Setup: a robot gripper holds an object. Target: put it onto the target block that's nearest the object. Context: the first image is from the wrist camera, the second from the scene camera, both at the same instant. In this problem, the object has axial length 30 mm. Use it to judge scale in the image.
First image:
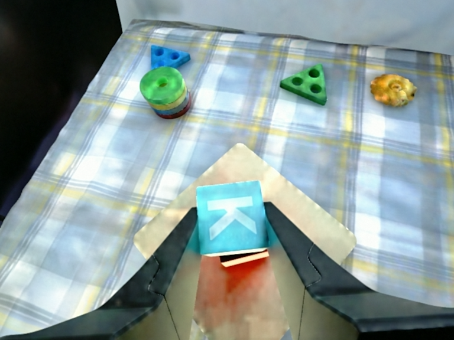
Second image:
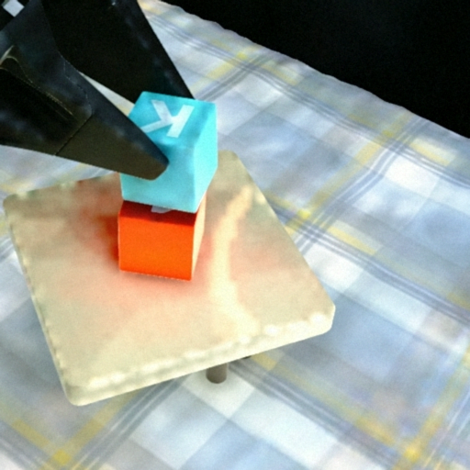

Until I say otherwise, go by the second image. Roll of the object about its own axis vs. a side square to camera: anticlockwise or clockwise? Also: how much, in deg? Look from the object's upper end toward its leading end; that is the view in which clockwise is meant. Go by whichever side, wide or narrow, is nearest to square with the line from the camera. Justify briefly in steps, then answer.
Across its leading end, its midline runs from (135, 176) to (207, 189)
Square to the camera, that would run from (133, 185) to (208, 180)
So it's rolled about 21° clockwise
Answer: 21 deg clockwise
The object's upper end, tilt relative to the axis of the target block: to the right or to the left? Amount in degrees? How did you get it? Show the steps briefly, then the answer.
Leading end at (171, 183)
30 mm back along its center line: (166, 119)
If it were straight, that would be at (172, 120)
The difference has a component of 6.1 px to the left
At about 2.78 px/mm, that's 6.1 / 2.78 = 2.2 mm
Its upper end leans asin(2.2 / 30) = 4° that way, so its leading end points to the right
Answer: 4 deg left
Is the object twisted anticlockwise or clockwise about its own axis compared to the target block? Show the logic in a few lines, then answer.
Across its leading end, its midline runs from (135, 176) to (207, 189)
Matched to the target block, that would run from (134, 179) to (208, 186)
So it's rolled about 8° clockwise
Answer: Clockwise
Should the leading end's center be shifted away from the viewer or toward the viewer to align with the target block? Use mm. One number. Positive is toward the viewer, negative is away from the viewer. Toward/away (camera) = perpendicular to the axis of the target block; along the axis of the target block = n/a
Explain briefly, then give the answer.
Leading end at (171, 183), target block at (163, 195)
Gap along the axis ≈ 4.0 mm
Pushed straight on, it lands at (170, 190)
Its miss has a component of 5.1 px away from the viewer
Scale that way ≈ 1.72 px/mm
Offset = 5.1 / 1.72 = 3.0 mm
Answer: 3.0
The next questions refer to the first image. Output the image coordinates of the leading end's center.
(233, 225)
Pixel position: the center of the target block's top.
(240, 229)
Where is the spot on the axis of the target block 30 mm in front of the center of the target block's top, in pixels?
(239, 215)
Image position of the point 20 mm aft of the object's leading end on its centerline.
(232, 219)
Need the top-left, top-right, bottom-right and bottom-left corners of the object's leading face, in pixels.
(205, 202), (256, 196), (264, 250), (208, 256)
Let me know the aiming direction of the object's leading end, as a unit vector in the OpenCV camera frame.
[0.05, 0.35, 0.93]
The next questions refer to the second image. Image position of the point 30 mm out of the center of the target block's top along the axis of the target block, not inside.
(164, 133)
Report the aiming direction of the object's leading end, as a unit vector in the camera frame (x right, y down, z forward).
[0.00, 0.73, 0.69]
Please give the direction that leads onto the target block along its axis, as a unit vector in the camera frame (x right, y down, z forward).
[-0.07, 0.71, 0.70]
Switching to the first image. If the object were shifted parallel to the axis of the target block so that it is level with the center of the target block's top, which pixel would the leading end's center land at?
(233, 227)
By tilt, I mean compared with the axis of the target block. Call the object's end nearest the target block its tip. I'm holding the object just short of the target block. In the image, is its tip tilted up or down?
Up
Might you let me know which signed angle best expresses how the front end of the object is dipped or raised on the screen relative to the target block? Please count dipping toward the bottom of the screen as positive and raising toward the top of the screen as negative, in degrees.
-4°
